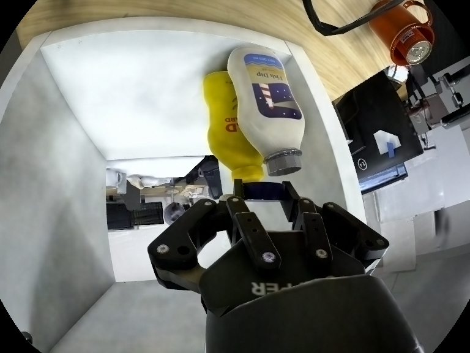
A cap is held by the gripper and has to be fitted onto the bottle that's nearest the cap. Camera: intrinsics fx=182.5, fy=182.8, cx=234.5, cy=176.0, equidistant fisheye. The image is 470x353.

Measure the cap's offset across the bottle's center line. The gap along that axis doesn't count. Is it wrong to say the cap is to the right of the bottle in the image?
Yes
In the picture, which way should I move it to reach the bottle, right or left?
right
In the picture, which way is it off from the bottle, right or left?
left
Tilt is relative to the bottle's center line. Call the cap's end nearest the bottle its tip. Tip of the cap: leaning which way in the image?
Right
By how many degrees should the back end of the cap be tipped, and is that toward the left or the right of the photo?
12°, toward the right.
